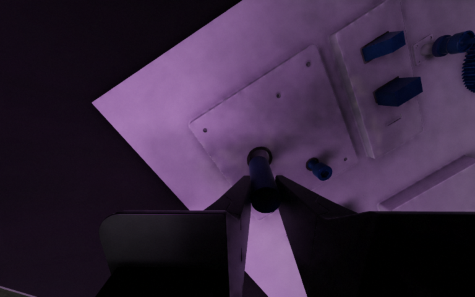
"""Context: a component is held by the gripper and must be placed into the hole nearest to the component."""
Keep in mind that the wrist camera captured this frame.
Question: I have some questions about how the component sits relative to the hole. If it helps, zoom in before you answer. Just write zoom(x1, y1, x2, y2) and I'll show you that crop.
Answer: zoom(210, 130, 310, 230)
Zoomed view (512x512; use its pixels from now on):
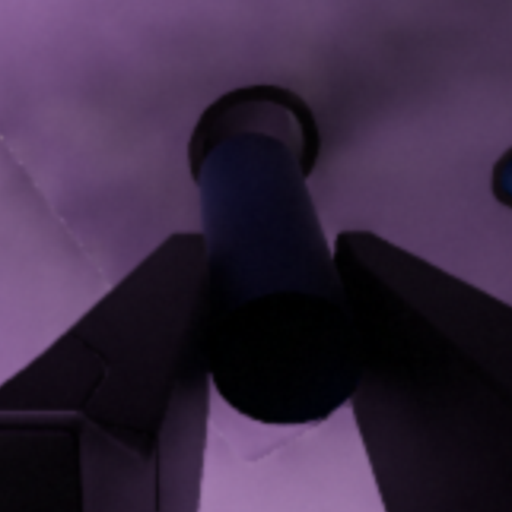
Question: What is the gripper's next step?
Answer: Tilt the component's tail end 9.9° right, pivoting on its leading end. Shift the component 2.5 mm right and 2.2 mm up in the image. Then slide it straight in.
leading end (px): [249, 179]
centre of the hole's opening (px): [254, 149]
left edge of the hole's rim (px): [202, 152]
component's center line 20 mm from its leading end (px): [262, 236]
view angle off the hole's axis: 26.8°
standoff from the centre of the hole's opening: 7.1 mm
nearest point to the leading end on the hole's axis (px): [265, 166]
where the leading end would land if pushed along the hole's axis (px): [238, 162]
